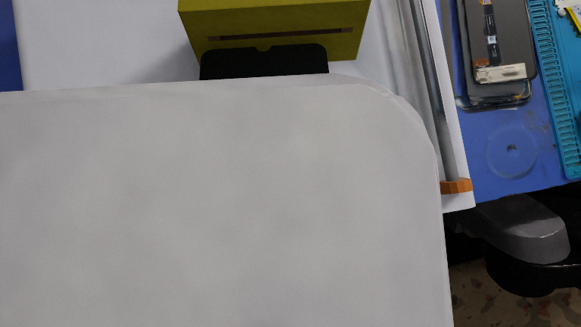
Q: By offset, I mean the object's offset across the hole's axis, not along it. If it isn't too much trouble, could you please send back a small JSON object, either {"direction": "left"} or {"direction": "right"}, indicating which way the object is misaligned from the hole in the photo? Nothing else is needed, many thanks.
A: {"direction": "left"}
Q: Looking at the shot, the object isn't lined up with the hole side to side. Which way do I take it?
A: Right
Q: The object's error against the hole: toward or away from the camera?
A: Toward
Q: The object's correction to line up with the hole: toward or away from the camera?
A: Away
